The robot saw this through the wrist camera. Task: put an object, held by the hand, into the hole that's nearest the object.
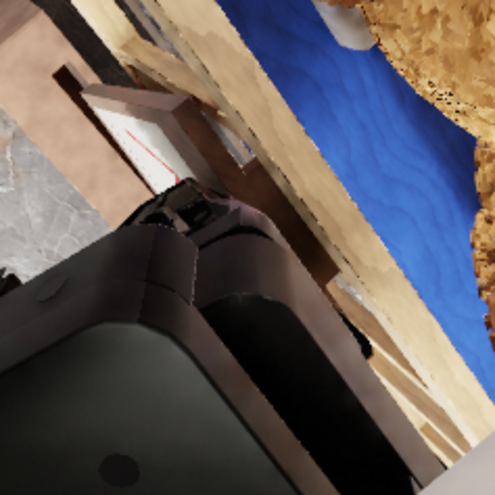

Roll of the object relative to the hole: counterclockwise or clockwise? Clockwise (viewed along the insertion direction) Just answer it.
Clockwise

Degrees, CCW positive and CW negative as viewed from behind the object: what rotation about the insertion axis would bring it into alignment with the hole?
4°

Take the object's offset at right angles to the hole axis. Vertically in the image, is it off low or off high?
Low

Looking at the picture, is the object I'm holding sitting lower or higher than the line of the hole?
lower

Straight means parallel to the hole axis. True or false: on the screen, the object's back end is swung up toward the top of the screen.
True

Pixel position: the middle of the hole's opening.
(127, 148)

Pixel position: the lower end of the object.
(154, 178)

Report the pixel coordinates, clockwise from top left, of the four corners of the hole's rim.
(50, 75), (69, 60), (195, 212), (180, 226)

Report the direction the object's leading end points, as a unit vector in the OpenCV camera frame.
[-0.33, -0.02, 0.94]

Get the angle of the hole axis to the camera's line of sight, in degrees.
27 degrees

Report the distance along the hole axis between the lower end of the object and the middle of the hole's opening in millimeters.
21.0 mm

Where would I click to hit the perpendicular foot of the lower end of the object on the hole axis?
(150, 170)

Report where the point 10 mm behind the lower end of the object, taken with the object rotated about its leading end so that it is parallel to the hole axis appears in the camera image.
(166, 190)

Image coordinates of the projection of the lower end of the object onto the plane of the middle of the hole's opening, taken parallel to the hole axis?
(131, 156)

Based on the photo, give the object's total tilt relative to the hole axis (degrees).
12 degrees
